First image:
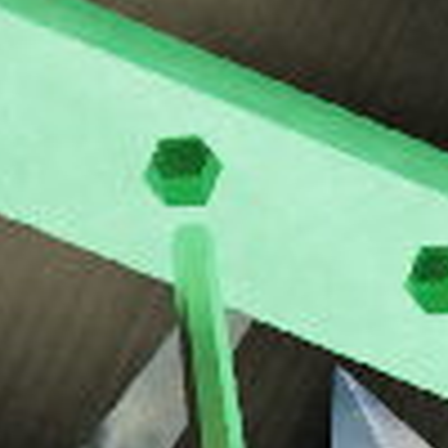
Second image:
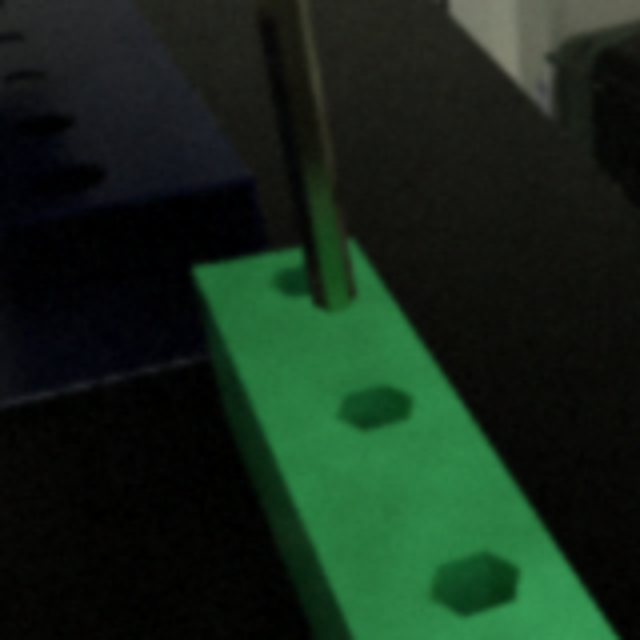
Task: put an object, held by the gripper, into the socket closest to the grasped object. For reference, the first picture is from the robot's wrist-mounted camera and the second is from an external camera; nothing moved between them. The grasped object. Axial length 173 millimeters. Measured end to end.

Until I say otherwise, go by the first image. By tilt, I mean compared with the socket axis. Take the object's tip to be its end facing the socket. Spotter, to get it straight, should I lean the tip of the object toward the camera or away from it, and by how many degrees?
Toward the camera, 2°
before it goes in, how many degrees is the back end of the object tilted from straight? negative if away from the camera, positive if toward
+2°
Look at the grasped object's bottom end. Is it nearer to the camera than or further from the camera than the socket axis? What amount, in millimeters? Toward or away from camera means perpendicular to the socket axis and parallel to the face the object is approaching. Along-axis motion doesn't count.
Further, 3.4 mm
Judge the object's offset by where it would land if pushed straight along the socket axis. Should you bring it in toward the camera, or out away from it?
In toward the camera
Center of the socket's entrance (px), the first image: [183, 171]
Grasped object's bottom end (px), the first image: [191, 239]
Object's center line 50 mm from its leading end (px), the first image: [222, 386]
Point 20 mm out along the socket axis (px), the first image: [191, 221]
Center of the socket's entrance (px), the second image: [375, 407]
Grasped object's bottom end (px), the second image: [335, 305]
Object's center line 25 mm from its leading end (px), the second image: [306, 72]
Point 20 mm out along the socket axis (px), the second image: [353, 252]
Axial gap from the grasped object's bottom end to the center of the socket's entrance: 15.1 mm
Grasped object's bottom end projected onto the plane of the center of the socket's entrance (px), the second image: [353, 421]
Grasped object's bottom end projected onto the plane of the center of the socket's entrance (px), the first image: [185, 201]
